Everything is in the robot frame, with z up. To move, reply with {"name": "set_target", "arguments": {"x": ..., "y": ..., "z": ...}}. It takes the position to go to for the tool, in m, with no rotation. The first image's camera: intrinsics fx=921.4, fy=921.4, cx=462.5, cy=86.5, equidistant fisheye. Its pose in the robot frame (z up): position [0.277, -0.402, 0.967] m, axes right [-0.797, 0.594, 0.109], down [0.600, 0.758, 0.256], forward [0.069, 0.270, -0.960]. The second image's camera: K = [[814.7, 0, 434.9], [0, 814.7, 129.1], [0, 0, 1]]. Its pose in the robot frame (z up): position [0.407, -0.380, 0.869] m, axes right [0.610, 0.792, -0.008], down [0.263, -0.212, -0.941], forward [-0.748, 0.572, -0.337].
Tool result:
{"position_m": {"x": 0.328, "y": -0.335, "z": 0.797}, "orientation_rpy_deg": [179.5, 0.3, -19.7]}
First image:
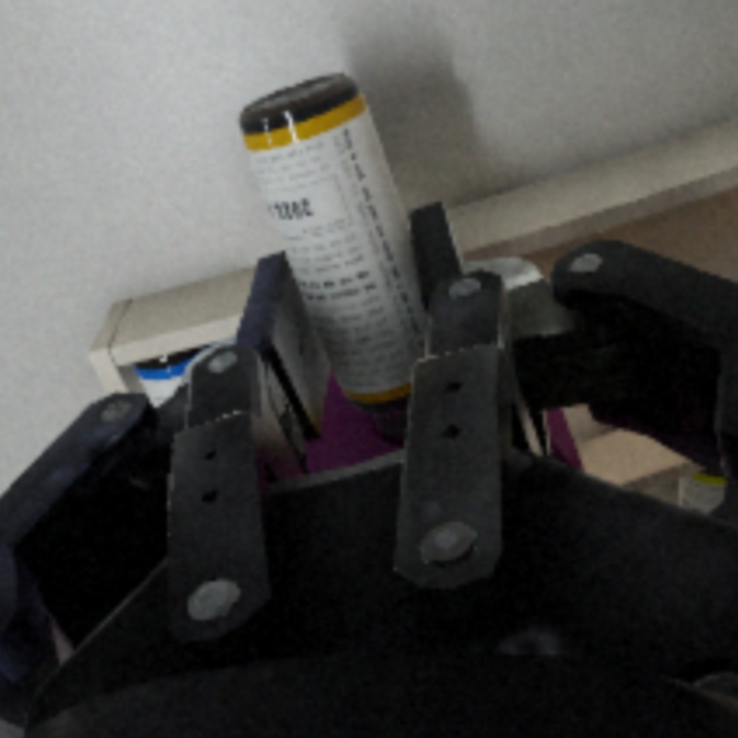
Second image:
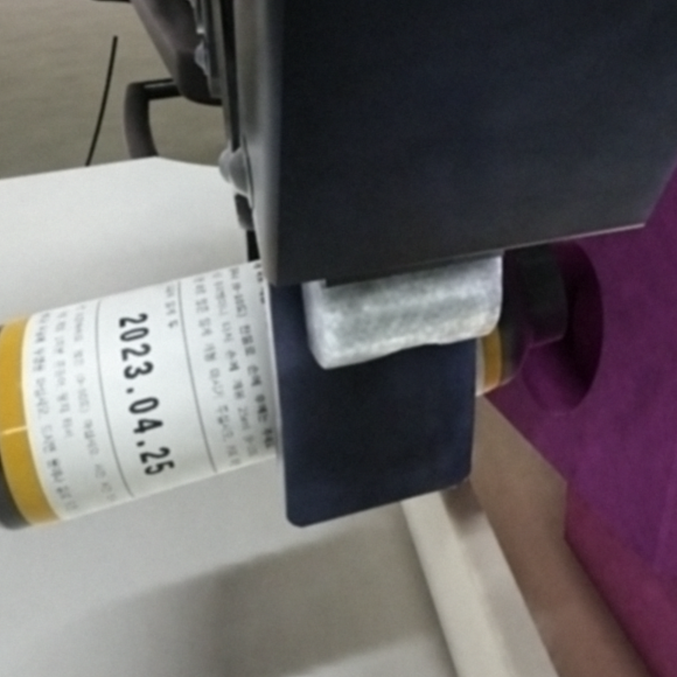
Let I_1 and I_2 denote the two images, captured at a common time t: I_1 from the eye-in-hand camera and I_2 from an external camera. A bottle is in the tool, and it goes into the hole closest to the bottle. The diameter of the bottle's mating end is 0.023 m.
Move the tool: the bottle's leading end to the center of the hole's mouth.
{"name": "set_target", "arguments": {"x": 0.328, "y": -0.332, "z": 0.789}}
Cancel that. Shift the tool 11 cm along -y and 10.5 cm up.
{"name": "set_target", "arguments": {"x": 0.328, "y": -0.445, "z": 0.902}}
